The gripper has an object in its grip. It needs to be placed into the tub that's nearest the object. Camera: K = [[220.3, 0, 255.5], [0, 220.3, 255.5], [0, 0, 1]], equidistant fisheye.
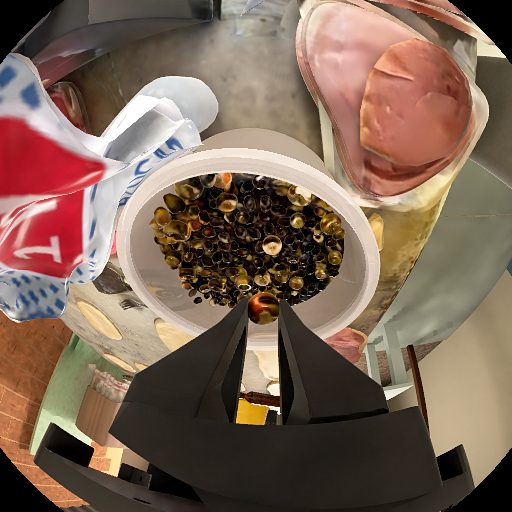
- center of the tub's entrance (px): [241, 295]
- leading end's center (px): [262, 305]
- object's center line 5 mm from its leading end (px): [263, 310]
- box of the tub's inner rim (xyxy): [126, 174, 368, 347]
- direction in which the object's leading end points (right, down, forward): [-0.07, -0.35, 0.93]
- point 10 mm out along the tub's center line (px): [239, 306]
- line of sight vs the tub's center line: 54 degrees

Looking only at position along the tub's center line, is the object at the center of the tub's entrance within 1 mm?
no
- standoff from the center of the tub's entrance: 26 mm
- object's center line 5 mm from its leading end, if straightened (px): [262, 312]

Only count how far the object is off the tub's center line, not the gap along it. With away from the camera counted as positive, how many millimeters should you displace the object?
29 mm

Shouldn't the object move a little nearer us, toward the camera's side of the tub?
No

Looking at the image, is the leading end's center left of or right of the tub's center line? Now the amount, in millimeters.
right, 14 mm

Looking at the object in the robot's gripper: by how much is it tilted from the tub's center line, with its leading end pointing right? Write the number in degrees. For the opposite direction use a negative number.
-7

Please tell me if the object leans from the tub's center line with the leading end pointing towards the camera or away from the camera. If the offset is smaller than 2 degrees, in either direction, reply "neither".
away

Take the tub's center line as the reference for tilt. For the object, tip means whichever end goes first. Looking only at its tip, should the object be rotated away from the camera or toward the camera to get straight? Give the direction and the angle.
Toward the camera, 23°
